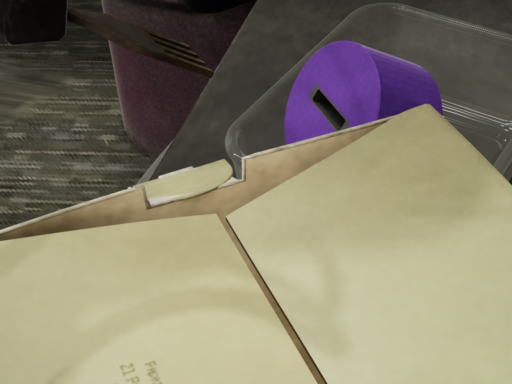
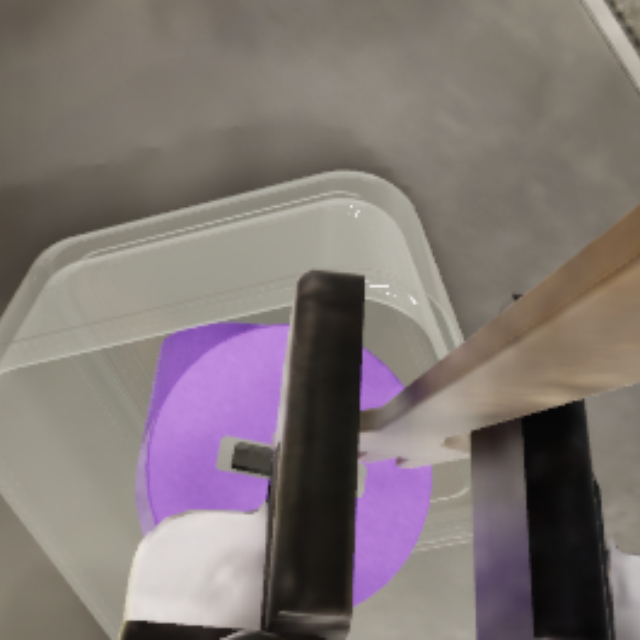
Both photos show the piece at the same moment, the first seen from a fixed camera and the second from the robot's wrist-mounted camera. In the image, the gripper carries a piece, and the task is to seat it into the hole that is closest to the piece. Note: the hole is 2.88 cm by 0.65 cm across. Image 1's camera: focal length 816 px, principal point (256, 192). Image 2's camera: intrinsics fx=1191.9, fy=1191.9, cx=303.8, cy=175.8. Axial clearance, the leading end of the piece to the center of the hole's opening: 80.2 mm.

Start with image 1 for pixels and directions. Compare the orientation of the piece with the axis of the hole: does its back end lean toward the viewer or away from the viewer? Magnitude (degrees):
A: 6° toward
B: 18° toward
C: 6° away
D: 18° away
A
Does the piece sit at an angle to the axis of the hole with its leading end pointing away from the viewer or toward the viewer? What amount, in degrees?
6° away
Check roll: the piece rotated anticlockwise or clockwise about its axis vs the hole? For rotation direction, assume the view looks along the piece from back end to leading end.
Anticlockwise
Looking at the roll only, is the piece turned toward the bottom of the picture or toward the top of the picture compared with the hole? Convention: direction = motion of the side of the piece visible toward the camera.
Up
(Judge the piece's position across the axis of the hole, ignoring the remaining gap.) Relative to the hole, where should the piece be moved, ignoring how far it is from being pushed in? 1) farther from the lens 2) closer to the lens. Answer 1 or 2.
1
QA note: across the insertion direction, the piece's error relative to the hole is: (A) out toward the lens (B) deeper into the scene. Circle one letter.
A
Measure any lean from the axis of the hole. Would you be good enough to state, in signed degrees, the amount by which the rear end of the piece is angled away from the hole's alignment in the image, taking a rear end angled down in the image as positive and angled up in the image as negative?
-3°
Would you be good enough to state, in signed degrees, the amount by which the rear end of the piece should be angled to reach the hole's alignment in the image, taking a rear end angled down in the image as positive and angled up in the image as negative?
+3°
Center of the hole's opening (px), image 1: (328, 109)
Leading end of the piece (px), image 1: (199, 61)
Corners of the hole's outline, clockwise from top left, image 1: (318, 88), (345, 120), (338, 131), (311, 99)
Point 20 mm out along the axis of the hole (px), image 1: (296, 101)
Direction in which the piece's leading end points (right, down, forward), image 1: [0.72, 0.17, 0.67]
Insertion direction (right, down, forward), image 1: [0.80, 0.15, 0.59]
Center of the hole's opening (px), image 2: (292, 466)
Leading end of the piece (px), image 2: (342, 450)
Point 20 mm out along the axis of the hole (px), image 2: (308, 456)
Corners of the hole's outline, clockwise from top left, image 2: (235, 440), (353, 464), (349, 492), (230, 468)
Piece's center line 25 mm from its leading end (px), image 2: (364, 441)
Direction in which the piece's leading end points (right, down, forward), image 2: [-0.10, 0.28, 0.96]
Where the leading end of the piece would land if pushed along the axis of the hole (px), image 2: (268, 494)
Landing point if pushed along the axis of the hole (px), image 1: (340, 102)
